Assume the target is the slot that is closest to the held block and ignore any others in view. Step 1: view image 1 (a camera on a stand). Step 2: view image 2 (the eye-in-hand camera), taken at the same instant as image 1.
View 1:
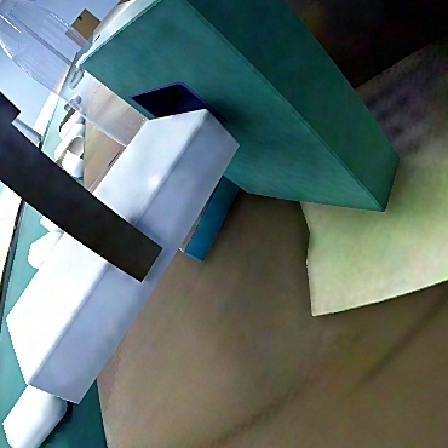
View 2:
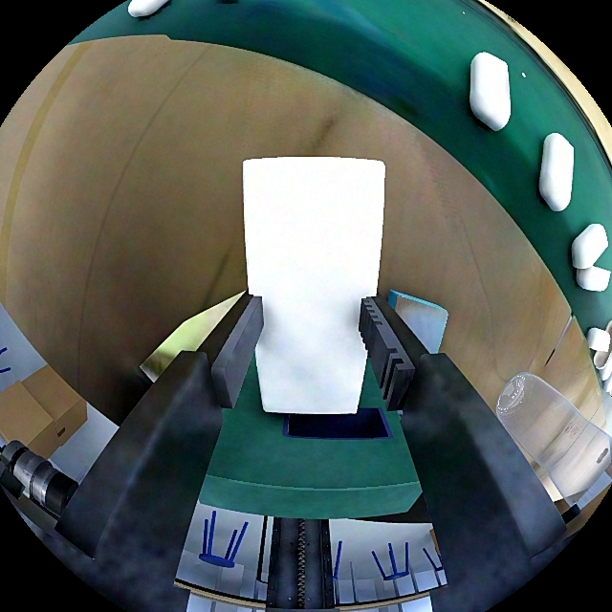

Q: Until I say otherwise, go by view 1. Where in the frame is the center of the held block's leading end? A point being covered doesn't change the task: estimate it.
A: (189, 129)

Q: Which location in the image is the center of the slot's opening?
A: (171, 107)

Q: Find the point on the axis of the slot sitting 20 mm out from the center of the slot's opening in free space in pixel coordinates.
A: (148, 146)

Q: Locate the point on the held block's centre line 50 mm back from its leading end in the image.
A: (117, 236)

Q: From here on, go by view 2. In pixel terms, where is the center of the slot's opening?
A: (337, 421)

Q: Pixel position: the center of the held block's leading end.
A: (310, 401)

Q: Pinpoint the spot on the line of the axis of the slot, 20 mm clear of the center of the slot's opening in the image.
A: (343, 390)

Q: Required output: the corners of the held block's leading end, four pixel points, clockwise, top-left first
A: (269, 387), (351, 388), (356, 414), (263, 413)

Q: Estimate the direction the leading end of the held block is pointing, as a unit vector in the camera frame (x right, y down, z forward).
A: [0.00, 0.92, 0.38]

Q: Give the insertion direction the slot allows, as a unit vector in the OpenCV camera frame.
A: [-0.08, 0.96, 0.26]

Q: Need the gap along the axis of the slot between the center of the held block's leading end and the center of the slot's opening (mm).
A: 8 mm

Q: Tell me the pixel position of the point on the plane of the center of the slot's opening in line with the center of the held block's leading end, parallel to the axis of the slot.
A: (308, 413)

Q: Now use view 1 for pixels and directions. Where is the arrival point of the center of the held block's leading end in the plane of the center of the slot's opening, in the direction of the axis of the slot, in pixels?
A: (198, 112)

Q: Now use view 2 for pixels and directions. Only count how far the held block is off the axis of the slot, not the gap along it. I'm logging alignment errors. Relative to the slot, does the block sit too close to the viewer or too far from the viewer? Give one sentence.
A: It sits too far from the viewer.

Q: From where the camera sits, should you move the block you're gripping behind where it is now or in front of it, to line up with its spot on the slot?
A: In front

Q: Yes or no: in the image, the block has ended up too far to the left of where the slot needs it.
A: Yes

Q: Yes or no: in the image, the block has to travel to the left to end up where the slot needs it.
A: No

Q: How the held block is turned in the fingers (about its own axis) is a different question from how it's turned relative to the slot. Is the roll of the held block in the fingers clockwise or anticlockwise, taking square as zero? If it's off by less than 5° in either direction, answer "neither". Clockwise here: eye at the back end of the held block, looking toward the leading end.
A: neither

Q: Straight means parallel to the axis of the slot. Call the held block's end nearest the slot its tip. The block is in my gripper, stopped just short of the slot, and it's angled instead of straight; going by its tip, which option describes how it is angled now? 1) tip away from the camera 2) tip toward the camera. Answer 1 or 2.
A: 1

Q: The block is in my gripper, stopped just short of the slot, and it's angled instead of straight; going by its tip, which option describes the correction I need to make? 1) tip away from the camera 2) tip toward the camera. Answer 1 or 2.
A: 2

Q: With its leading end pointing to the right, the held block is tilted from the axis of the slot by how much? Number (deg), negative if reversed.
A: +4

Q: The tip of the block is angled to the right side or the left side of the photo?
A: It is angled to the right side.
